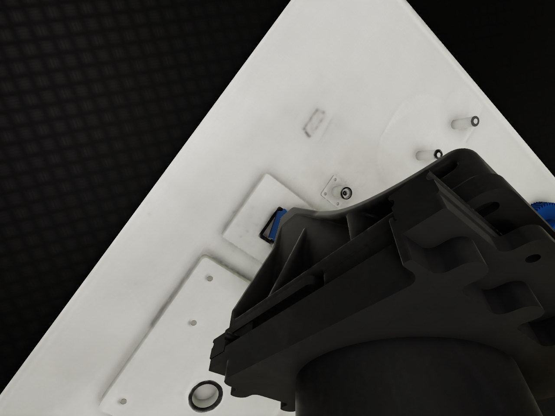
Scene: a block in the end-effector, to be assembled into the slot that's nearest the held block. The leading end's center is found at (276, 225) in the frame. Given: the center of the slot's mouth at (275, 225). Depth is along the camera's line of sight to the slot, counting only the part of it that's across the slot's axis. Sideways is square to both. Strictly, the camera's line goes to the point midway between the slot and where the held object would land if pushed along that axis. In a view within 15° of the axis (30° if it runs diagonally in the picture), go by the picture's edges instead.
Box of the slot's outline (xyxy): [262, 210, 287, 240]
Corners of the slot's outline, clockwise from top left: (279, 210), (287, 216), (270, 240), (262, 234)
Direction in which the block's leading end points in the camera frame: [-0.44, -0.01, 0.90]
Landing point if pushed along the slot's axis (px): (274, 224)
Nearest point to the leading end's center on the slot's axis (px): (277, 226)
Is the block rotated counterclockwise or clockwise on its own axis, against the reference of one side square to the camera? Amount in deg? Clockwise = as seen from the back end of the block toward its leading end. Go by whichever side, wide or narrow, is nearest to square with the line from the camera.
12° clockwise
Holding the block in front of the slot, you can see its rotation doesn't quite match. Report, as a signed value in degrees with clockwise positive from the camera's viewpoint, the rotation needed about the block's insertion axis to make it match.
+13 degrees
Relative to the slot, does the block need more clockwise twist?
Yes.
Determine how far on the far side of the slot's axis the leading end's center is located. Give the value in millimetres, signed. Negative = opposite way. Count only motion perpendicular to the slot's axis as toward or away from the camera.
-0.5
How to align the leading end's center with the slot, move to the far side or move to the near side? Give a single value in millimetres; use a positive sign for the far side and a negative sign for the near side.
0.5
